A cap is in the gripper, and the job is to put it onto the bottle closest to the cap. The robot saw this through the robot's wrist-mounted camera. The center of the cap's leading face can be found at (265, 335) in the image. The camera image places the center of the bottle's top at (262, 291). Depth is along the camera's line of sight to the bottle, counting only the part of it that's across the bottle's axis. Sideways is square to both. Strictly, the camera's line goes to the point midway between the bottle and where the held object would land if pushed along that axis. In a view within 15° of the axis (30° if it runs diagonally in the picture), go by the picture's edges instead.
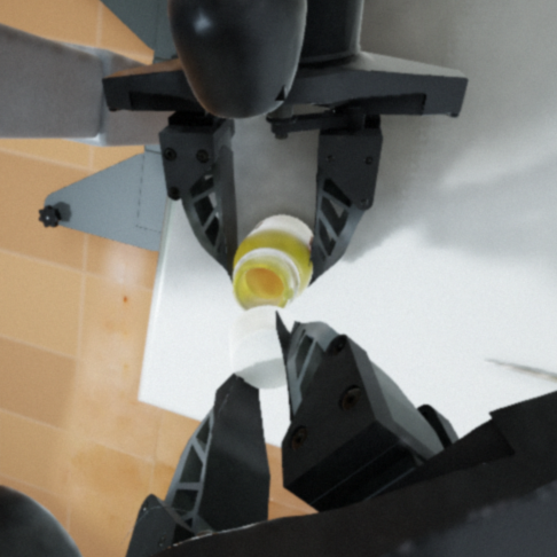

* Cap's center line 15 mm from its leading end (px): (268, 358)
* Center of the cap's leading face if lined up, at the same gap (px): (257, 300)
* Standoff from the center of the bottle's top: 10.6 mm
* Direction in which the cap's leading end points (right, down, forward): [-0.04, -0.47, 0.88]
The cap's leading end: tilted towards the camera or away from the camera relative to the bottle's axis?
Towards
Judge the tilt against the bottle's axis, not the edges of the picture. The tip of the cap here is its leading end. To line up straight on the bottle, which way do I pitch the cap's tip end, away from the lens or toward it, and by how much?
Away from the lens, 5°
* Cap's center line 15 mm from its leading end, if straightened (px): (259, 352)
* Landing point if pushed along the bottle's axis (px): (269, 325)
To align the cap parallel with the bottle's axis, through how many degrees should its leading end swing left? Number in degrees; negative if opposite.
-17
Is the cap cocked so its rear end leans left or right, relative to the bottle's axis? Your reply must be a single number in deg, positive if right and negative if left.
17
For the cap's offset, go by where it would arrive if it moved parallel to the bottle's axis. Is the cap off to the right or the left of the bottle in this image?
The right
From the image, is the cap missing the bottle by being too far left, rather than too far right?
No
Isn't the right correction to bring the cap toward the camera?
Yes
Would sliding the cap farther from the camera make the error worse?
Yes
